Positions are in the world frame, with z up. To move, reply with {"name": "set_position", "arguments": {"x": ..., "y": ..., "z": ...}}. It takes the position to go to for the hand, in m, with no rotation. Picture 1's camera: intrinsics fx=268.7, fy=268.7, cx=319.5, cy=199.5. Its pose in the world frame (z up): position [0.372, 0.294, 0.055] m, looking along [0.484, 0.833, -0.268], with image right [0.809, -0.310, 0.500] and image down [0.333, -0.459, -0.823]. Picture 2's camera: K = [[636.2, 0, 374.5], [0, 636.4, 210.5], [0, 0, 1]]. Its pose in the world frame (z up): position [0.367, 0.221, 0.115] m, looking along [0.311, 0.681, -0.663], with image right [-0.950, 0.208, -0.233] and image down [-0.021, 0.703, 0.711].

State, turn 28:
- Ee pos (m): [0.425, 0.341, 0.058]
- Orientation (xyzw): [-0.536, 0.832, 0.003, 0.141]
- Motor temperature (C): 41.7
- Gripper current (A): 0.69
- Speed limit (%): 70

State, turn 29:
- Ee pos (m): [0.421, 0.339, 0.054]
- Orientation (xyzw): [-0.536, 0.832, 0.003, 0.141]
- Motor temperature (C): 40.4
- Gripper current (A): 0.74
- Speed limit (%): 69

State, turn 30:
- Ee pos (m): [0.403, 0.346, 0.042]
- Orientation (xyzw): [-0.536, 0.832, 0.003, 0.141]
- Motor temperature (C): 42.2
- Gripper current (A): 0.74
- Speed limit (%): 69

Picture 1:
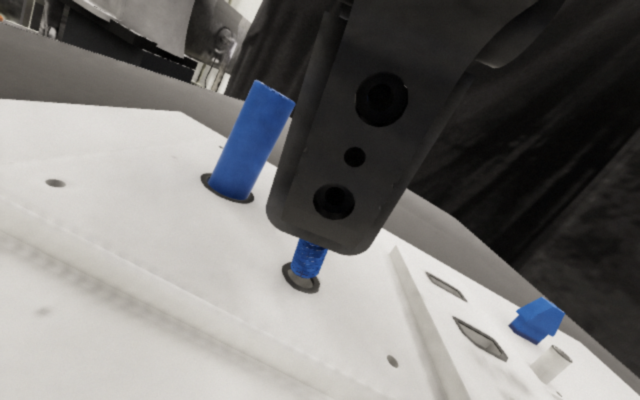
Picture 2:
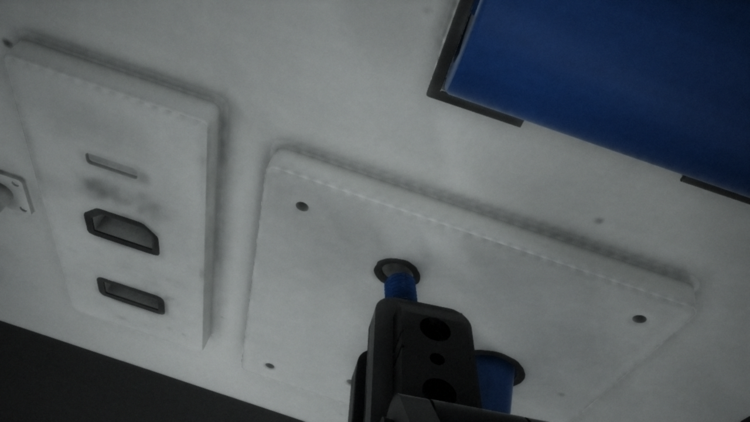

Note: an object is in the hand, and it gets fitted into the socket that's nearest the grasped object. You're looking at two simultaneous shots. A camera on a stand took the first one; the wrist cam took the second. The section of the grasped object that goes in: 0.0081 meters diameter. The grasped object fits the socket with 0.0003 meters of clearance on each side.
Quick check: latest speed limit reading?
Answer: 69%
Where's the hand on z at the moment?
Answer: 0.042 m
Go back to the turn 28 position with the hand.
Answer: {"name": "set_position", "arguments": {"x": 0.425, "y": 0.341, "z": 0.058}}
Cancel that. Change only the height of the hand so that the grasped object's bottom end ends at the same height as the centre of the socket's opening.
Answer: {"name": "set_position", "arguments": {"x": 0.403, "y": 0.346, "z": 0.037}}
